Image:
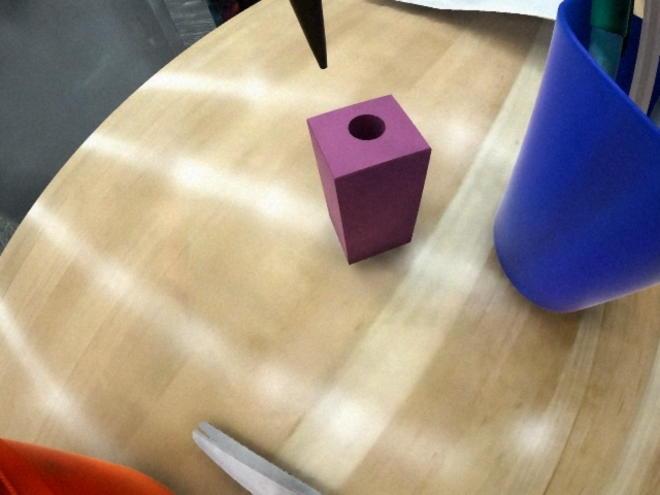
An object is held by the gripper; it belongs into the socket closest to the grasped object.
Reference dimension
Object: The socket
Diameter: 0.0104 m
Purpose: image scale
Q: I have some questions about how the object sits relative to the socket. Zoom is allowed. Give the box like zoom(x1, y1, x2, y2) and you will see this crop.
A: zoom(210, 30, 490, 310)
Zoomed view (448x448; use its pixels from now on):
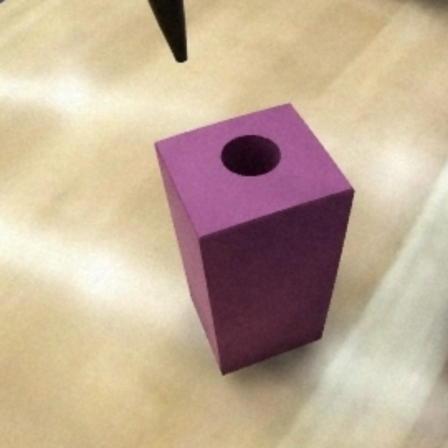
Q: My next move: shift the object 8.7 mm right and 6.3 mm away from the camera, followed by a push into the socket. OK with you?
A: Not yet. Swing the object's top 4° right and 6° away from the camera, pivoting on its bottom. Then make that move, and push it straight in.
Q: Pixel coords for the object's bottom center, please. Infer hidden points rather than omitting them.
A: [181, 58]
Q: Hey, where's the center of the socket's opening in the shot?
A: [250, 154]
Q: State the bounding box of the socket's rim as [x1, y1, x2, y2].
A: [220, 135, 280, 176]
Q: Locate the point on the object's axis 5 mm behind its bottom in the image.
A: [174, 30]
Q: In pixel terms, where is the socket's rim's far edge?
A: [247, 135]
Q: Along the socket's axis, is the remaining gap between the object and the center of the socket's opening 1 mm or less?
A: no
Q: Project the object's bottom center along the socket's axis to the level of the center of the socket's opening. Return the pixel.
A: [201, 185]
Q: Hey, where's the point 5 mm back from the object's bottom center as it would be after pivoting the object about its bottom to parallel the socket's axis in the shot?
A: [176, 27]
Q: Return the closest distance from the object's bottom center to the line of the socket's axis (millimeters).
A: 10.8 mm
